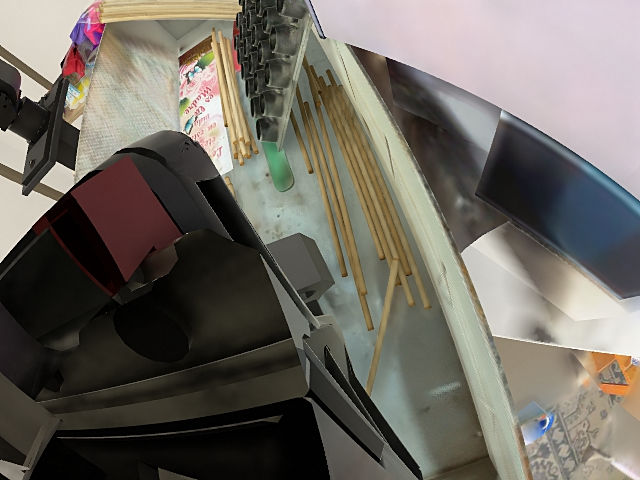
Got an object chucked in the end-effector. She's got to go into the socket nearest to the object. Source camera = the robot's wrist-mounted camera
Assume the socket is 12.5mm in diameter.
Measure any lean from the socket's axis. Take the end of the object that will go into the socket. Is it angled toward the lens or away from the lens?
Toward the lens

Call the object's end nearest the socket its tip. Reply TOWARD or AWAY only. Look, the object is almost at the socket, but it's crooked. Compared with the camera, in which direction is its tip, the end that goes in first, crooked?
TOWARD

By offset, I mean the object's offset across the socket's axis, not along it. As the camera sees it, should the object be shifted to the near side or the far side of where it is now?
the far side

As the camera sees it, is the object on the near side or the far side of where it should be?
the near side

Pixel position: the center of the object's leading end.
(305, 304)

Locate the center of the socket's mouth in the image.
(302, 297)

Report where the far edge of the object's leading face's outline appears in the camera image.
(306, 305)

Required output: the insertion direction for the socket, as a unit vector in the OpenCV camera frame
[-0.41, -0.84, 0.36]

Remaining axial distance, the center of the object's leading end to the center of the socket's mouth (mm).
6 mm

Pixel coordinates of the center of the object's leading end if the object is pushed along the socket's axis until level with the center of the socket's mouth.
(300, 292)
